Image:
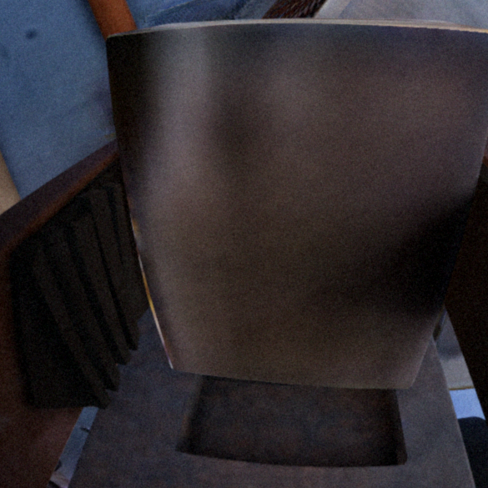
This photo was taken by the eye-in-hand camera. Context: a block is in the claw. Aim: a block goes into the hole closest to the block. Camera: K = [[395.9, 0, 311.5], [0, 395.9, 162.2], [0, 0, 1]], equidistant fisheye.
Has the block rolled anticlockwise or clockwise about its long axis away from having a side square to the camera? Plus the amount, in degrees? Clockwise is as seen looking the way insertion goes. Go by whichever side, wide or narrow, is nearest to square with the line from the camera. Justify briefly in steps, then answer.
Across its leading end, its midline runs from (188, 334) to (403, 344)
Square to the camera, that would run from (187, 337) to (402, 341)
So it's rolled about 2° clockwise
=> clockwise, 2°

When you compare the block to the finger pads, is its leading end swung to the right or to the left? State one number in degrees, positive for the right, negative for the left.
-1

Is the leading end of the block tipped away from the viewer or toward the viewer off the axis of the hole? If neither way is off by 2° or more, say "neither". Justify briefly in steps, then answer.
If it were straight, the block would be seen about 40° from end-on
It's seen about 41° from end-on
Its rear end leans 41 - 40 = 1° away from the viewer, so its leading end points toward the viewer
=> neither

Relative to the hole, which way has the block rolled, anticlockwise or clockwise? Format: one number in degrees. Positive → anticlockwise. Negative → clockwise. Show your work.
Across its leading end, its midline runs from (188, 334) to (403, 344)
Matched to the hole, that would run from (187, 335) to (403, 343)
So it's rolled about 1° clockwise
=> -1

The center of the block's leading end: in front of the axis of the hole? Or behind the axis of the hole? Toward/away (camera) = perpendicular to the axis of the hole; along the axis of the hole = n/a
behind

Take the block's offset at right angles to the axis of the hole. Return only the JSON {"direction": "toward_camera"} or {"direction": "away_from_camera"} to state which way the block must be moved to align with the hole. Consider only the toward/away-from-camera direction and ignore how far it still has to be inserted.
{"direction": "toward_camera"}

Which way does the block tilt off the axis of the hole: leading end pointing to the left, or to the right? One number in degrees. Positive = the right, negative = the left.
-1

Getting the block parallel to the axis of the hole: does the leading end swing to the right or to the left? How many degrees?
right, 1°

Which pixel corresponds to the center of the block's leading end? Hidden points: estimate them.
(295, 343)

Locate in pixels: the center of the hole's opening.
(292, 413)

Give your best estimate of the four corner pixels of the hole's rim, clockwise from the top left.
(198, 359), (391, 365), (408, 463), (173, 456)

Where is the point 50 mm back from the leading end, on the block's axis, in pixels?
(299, 123)

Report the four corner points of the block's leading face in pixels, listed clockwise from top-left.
(201, 296), (394, 305), (413, 390), (173, 379)

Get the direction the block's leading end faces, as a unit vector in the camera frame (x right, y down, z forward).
[-0.04, 0.92, 0.39]

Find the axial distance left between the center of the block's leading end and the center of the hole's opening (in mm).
22.3 mm

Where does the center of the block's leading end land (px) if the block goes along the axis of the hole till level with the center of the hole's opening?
(295, 396)
